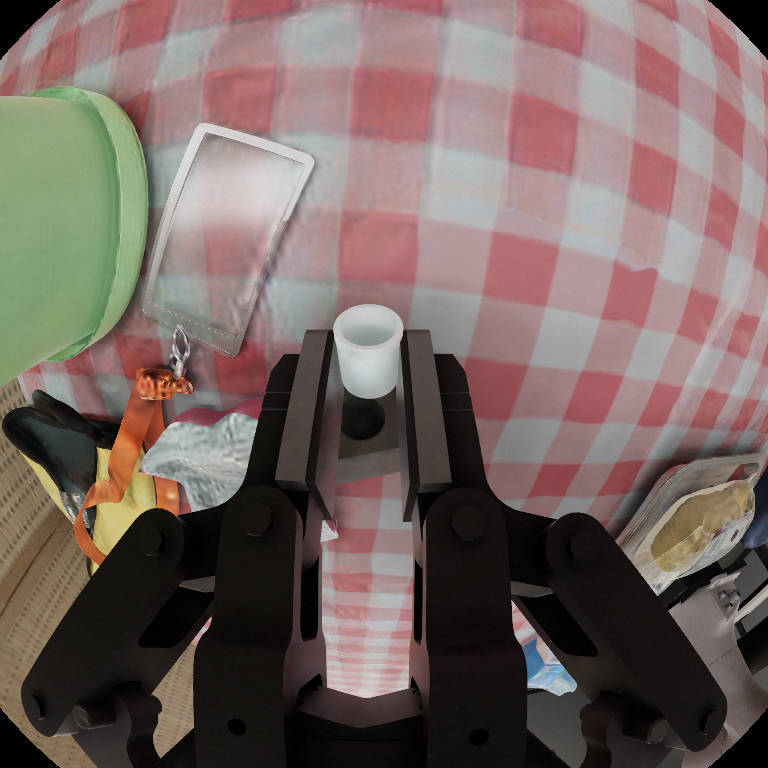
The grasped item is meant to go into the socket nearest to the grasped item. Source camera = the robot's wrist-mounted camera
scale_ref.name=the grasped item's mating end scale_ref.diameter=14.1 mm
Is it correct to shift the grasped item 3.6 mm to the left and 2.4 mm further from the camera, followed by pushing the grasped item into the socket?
Not yet. Tilt the grasped item's back end 7° nearer to the camera, pivoting on its leading end. Then make that move, and slide it straight in.
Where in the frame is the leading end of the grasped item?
[370, 377]
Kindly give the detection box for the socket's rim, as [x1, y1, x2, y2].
[337, 396, 385, 439]
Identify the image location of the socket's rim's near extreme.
[363, 439]
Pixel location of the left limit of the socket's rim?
[336, 419]
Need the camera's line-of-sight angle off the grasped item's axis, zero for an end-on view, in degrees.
39
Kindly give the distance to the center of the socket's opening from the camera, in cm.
11.1 cm
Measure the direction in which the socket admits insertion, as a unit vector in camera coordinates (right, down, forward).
[0.00, 0.51, 0.86]
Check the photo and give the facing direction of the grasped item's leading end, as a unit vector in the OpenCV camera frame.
[-0.01, 0.61, 0.79]
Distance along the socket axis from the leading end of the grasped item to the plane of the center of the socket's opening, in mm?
27.3 mm
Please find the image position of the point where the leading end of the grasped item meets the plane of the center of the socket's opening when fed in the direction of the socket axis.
[373, 423]
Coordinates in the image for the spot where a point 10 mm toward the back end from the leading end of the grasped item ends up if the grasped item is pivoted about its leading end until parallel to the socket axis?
[368, 354]
